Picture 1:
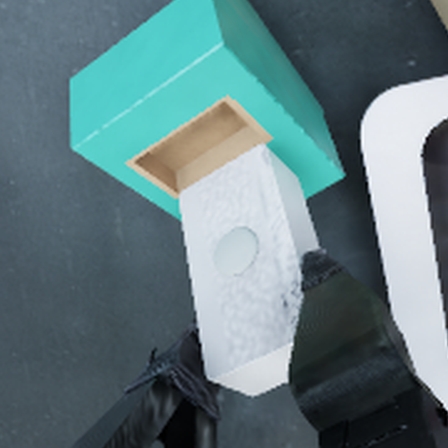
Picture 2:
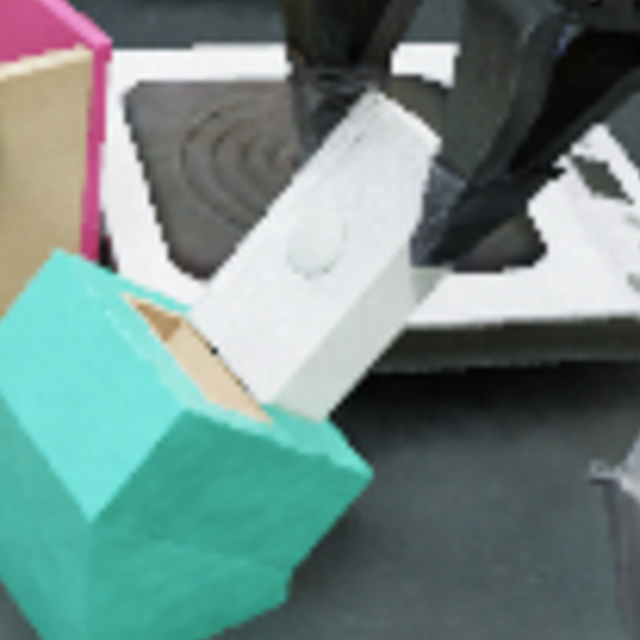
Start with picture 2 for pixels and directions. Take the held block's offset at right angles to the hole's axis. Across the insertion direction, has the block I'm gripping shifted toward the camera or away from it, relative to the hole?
It has shifted away from the camera.

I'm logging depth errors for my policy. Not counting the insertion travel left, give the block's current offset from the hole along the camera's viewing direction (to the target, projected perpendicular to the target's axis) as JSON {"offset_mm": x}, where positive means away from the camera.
{"offset_mm": 16}

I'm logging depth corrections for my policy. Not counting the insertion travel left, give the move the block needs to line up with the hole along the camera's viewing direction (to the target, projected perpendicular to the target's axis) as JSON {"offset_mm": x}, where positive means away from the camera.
{"offset_mm": -16}

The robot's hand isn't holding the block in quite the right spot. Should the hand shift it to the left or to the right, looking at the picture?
It should shift it to the left.
